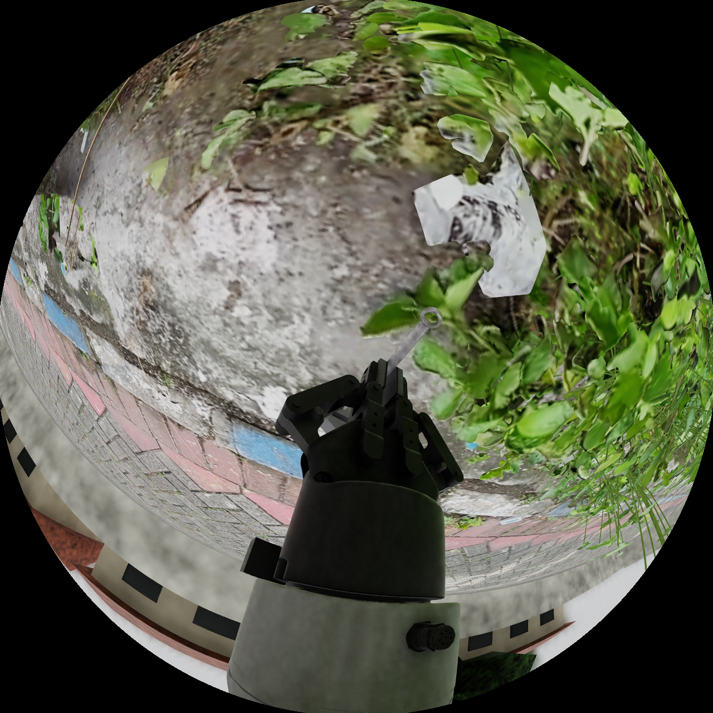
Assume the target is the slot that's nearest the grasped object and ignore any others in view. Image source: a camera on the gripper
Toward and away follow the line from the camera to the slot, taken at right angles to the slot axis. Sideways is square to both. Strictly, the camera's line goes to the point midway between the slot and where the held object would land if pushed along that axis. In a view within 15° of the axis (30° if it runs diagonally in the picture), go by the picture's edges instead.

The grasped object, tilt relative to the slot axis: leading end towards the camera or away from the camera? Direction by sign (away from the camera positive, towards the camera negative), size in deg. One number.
5
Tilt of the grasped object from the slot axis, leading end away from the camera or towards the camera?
away
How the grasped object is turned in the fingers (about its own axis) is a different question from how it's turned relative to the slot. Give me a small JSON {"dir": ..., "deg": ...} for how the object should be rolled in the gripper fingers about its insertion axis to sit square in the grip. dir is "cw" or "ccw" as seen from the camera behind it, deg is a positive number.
{"dir": "ccw", "deg": 10}
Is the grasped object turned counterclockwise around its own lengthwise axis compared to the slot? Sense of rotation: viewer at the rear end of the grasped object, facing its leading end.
no
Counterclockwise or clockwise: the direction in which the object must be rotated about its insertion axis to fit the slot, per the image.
counterclockwise
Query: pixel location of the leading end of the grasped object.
(348, 412)
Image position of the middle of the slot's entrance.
(343, 418)
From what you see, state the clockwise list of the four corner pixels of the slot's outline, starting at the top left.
(333, 410), (354, 420), (353, 426), (332, 415)
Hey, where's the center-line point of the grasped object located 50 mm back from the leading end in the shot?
(371, 386)
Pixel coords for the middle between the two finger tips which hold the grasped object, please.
(385, 375)
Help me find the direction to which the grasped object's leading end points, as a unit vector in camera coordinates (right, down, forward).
[-0.45, 0.64, 0.63]
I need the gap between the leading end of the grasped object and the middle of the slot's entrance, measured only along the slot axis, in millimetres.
15.1 mm
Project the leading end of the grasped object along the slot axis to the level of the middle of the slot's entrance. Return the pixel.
(342, 419)
